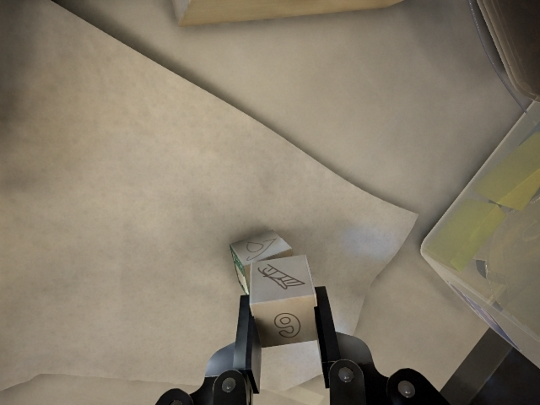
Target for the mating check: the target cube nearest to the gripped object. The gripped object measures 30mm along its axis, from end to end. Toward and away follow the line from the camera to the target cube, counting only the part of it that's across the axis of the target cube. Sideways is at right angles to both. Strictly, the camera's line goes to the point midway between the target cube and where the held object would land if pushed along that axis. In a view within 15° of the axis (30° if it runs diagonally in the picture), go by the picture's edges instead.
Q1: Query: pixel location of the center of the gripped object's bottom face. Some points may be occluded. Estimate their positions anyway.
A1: (281,279)
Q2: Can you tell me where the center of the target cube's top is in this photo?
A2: (272,278)
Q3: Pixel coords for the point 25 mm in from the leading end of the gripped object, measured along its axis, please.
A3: (285,315)
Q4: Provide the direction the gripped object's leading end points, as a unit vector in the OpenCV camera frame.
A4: [-0.05, -0.45, 0.89]
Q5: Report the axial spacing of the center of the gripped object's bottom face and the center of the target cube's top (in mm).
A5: 7.8 mm
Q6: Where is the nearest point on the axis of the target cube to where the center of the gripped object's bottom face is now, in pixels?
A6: (278,285)
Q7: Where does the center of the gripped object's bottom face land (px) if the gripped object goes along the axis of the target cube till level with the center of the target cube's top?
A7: (276,272)
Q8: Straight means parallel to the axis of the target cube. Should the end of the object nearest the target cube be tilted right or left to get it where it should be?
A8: left
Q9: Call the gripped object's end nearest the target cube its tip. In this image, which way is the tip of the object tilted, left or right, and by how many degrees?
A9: Right, 21 degrees
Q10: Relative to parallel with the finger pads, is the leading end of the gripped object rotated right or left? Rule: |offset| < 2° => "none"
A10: left
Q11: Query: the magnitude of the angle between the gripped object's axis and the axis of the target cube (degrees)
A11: 21°
